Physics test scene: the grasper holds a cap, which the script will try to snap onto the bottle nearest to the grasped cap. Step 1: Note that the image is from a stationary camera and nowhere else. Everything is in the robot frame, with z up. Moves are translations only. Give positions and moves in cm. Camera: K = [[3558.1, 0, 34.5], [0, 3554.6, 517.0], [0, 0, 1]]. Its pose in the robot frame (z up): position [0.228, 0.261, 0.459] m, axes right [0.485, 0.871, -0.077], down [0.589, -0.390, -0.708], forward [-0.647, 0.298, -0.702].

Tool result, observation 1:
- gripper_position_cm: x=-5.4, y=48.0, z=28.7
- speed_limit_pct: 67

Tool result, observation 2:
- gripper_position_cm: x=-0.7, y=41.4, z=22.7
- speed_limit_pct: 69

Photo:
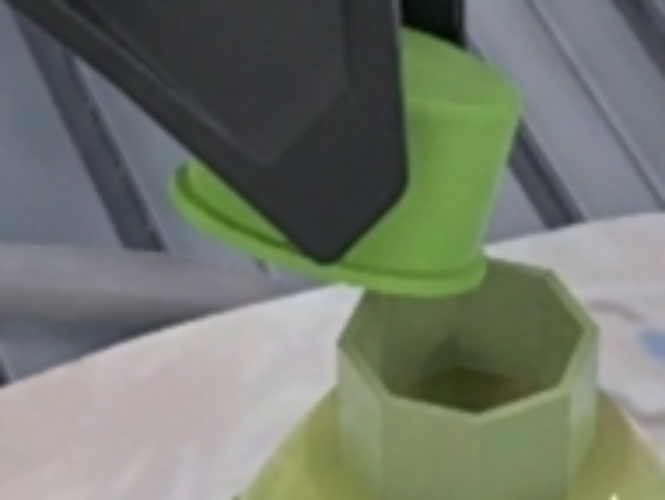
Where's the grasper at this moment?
x=-0.7, y=41.4, z=22.7
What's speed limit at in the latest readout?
69%
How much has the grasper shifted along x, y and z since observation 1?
x=4.7, y=-6.6, z=-6.0
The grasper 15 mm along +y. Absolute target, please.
x=-0.7, y=42.9, z=22.7
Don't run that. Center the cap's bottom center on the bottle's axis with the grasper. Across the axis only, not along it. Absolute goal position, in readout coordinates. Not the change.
x=0.5, y=42.4, z=22.7
